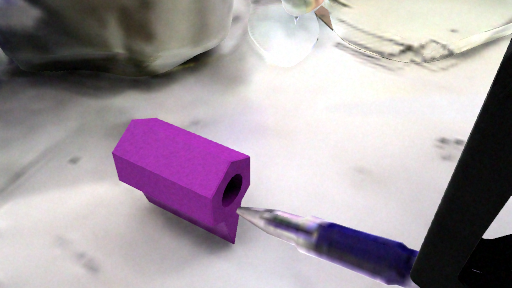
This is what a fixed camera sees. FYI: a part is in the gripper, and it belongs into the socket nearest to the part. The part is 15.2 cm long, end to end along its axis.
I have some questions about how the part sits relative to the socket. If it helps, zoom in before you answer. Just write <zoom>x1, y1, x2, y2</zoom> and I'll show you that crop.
<zoom>150, 88, 350, 288</zoom>
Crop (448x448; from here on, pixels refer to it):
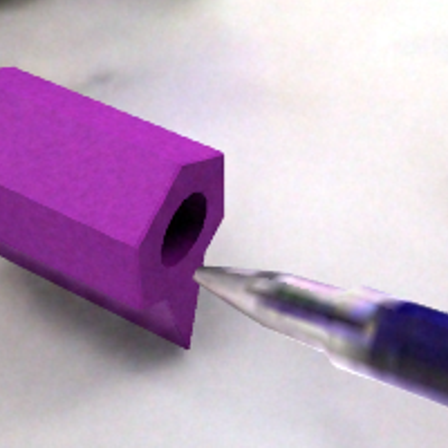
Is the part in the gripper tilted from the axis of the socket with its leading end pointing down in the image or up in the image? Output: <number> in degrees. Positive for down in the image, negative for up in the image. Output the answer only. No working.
5.4
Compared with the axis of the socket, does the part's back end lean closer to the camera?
yes
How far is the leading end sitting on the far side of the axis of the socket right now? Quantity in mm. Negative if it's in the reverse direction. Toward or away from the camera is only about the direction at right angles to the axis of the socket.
-1.6
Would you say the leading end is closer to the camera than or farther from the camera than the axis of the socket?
closer
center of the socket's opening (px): (184, 230)
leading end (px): (198, 273)
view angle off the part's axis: 60.3°
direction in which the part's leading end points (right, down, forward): [-0.84, -0.21, 0.50]
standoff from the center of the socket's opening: 5.8 mm
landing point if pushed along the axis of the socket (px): (167, 259)
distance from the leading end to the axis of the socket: 5.4 mm
